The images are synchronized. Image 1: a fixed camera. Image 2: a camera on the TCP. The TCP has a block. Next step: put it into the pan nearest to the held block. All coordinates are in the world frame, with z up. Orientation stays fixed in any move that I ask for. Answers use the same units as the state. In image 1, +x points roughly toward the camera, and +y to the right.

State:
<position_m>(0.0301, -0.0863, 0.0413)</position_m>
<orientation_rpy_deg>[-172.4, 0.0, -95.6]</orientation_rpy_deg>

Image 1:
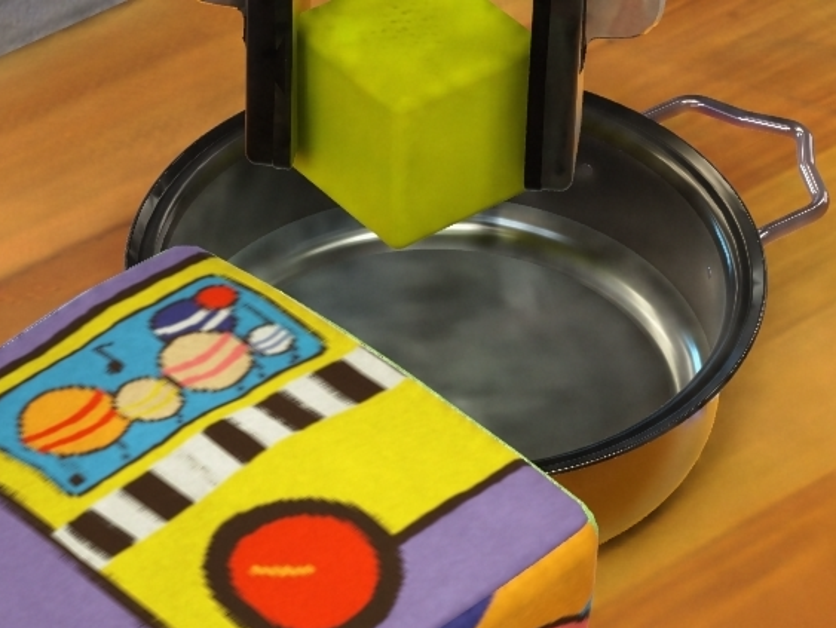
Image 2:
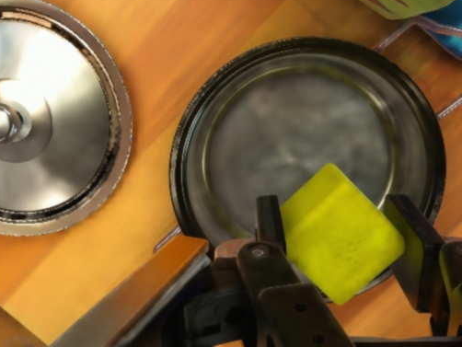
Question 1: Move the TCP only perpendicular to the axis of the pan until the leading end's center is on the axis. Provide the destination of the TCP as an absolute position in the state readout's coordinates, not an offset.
(0.0428, -0.0807, 0.0413)
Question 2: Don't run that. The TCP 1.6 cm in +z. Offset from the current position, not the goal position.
(0.0000, 0.0000, 0.0160)
